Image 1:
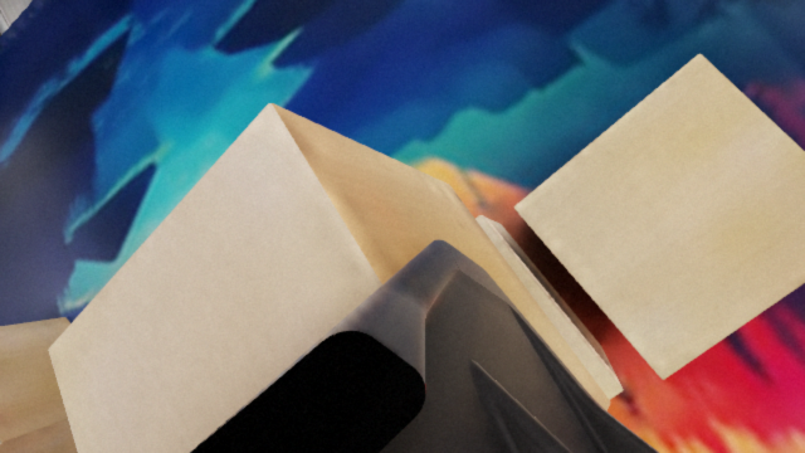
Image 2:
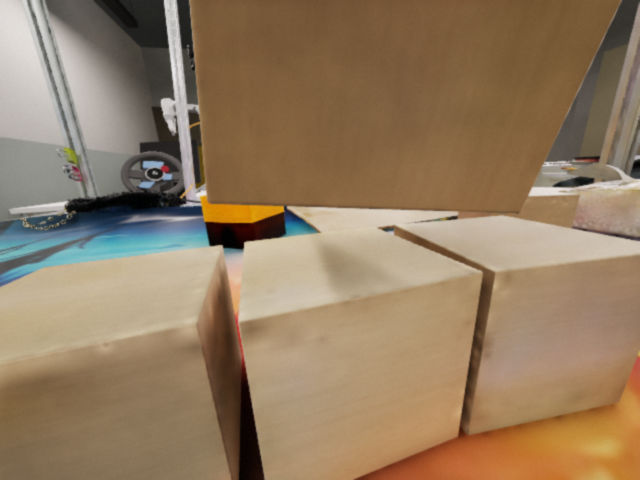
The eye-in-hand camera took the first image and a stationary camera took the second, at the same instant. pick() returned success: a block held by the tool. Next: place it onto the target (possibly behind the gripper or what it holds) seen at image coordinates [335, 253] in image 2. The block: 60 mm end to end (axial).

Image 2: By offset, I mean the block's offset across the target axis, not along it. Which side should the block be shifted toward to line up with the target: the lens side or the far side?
the far side

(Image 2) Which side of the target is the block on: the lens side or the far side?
the lens side

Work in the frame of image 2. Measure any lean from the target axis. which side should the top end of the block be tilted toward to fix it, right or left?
left

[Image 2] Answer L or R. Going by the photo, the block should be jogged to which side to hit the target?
L

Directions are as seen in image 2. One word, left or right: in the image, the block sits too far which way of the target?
right

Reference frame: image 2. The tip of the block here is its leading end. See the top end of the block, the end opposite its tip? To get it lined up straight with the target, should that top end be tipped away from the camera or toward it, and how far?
Away from the camera, 8 degrees.

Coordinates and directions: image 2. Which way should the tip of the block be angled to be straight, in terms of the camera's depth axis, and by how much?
Toward the camera, 8°

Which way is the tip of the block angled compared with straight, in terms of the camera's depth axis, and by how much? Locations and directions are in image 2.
Away from the camera, 8°
